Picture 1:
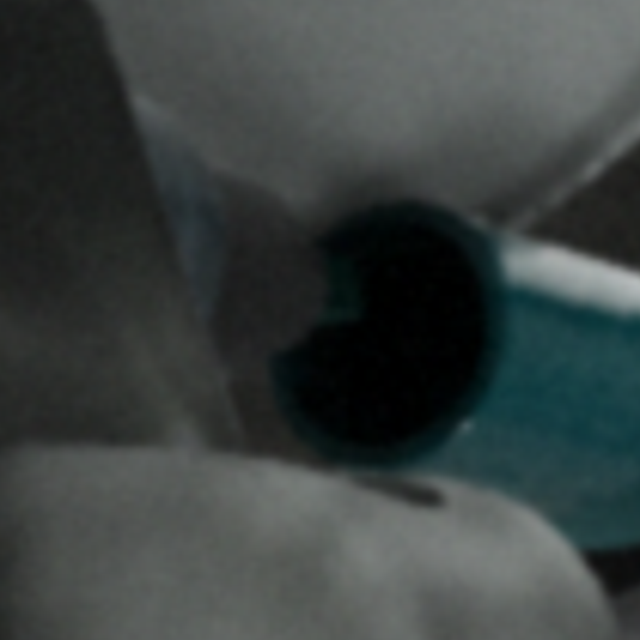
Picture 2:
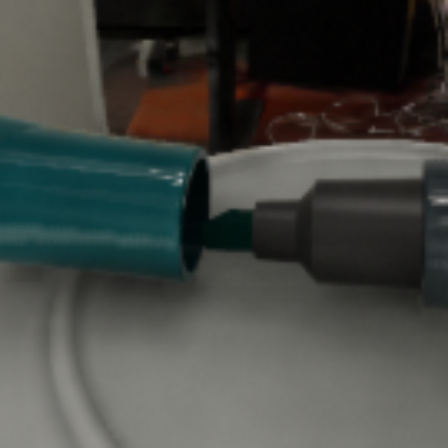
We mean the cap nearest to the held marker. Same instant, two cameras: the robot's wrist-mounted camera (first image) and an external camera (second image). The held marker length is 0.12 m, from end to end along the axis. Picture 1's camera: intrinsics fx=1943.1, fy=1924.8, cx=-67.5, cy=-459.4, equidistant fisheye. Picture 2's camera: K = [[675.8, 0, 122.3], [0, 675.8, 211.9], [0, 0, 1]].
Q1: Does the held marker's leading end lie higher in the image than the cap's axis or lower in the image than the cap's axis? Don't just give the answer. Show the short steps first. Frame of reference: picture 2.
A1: Leading end at (206, 231), cap at (196, 215)
Gap along the axis ≈ 0.9 mm
Pushed straight in, it lands at (200, 231)
Its miss has a component of 15.2 px down in the image
Scale that way ≈ 8.25 px/mm
Offset = 15.2 / 8.25 = 1.8 mm
Final answer: lower

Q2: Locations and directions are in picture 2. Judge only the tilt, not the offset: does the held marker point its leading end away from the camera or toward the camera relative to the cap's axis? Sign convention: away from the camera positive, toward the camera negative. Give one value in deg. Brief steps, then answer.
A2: If it were straight, the held marker would be seen about 79° from end-on
It's seen about 74° from end-on
Its tail end leans 79 - 74 = 5° toward the camera, so its leading end points away from the camera
Final answer: 5

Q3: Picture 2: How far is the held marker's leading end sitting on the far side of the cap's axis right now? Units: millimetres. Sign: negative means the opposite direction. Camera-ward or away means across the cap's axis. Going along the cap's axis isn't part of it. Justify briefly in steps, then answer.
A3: Picture 2: leading end at (206, 231), cap at (196, 215)
Picture 1: leading end at (337, 294), cap at (382, 333)
Let g be the gap along the axis, d the offset away from picture 2's camera, and s the offset downward in picture 2
s ≈ 1.8 mm
In picture 2 it looks 1.5 mm out along the axis: 0.98 g + 0.21 d = 1.5
In picture 1 it looks 3.3 mm out along the axis: 0.54 g + 0.83 d + 0.14 s = 3.3
Solving: g = 0.9 mm, d = 3.1 mm
Final answer: 3.1

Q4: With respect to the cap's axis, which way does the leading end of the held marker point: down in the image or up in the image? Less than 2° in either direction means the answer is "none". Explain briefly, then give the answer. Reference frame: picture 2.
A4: Leading end at (206, 231)
20 mm back along its center line: (380, 235)
If it were straight, that would be at (379, 253)
The difference has a component of 17.1 px up in the image
At about 8.89 px/mm, that's 17.1 / 8.89 = 1.9 mm
Its tail end leans asin(1.9 / 20) = 5° that way, so its leading end points down in the image
Final answer: down

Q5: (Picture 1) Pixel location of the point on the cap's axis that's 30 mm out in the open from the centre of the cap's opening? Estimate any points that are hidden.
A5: (47, 216)

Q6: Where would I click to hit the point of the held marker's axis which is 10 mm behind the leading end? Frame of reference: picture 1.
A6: (248, 278)

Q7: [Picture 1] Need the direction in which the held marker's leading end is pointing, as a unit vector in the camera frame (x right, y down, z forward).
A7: [0.64, 0.40, 0.66]

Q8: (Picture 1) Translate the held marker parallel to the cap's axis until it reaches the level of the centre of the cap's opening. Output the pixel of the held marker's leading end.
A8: (344, 297)

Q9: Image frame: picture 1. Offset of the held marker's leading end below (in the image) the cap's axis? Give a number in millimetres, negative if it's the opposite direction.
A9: -1.3
